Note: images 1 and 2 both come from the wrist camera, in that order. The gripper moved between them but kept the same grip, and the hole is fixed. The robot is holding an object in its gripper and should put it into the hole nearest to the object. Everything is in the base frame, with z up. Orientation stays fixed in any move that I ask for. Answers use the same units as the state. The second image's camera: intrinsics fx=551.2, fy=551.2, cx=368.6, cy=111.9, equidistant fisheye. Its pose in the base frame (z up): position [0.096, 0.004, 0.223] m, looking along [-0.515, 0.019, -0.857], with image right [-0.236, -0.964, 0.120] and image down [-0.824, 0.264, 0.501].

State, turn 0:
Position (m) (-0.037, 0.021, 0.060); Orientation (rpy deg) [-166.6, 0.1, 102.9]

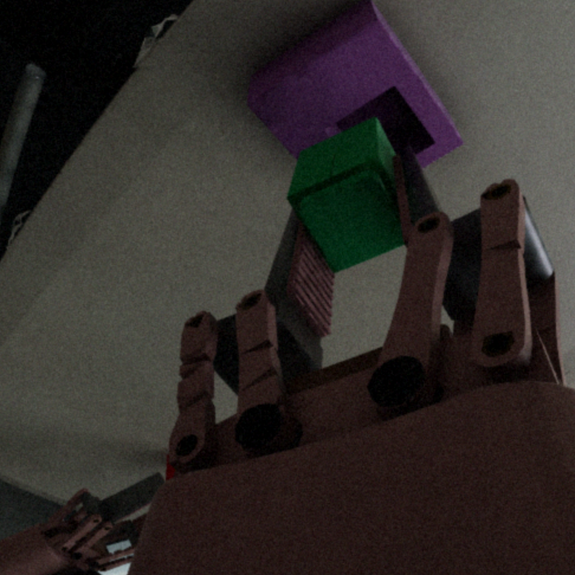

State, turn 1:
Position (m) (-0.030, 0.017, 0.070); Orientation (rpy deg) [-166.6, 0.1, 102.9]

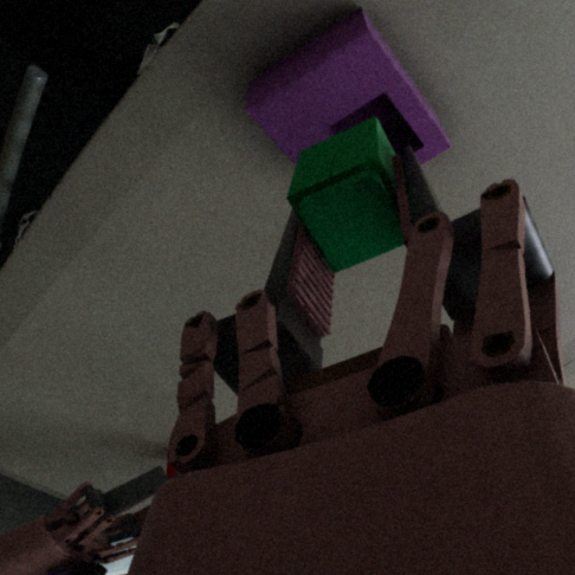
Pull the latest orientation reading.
[-166.6, 0.1, 102.9]
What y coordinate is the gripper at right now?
0.017
